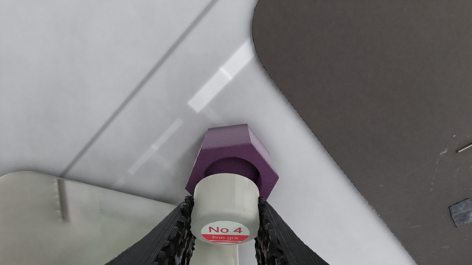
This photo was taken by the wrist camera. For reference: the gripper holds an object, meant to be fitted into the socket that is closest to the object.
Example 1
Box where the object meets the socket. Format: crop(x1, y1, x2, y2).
crop(170, 130, 300, 260)
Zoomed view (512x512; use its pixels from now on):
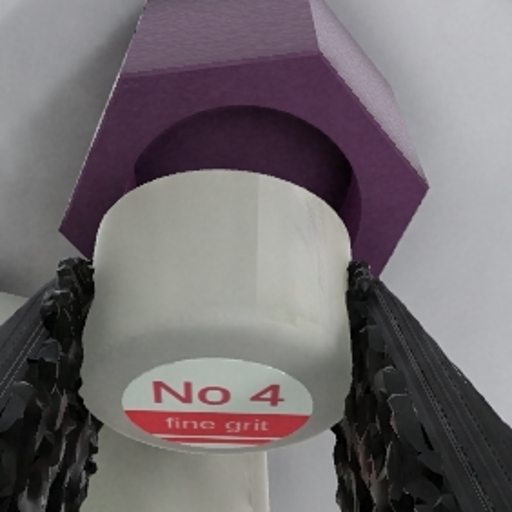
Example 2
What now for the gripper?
Tilt the object's back end 20° nearer to the camera, pivoting on its leading end. Shift the object 2.2 mm to the right and 2.8 mm further from the camera. Then guide it straight in.
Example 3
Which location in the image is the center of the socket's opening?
[242, 212]
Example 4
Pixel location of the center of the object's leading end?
[223, 249]
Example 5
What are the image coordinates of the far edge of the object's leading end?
[222, 316]
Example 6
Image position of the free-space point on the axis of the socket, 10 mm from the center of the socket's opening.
[241, 258]
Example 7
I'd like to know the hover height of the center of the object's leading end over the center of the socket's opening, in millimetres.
12.1
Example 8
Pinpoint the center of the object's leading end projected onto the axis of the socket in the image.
[241, 269]
